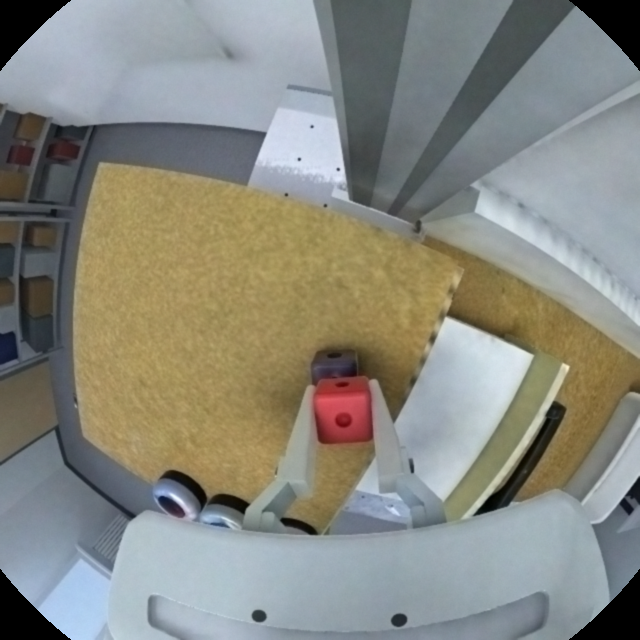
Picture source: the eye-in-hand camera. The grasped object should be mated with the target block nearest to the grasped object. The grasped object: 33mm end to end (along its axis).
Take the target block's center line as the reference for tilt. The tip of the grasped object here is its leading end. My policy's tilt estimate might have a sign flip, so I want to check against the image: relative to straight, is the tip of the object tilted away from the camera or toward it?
The tip is tilted away from the camera.
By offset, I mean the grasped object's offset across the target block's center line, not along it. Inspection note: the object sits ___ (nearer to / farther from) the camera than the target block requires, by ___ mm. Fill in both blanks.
Farther from, 2.7 mm
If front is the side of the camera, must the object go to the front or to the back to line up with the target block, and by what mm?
To the front, 2.7 mm.
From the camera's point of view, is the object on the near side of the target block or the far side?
The far side.
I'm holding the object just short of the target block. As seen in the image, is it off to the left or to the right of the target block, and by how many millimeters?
To the right, 9.0 mm
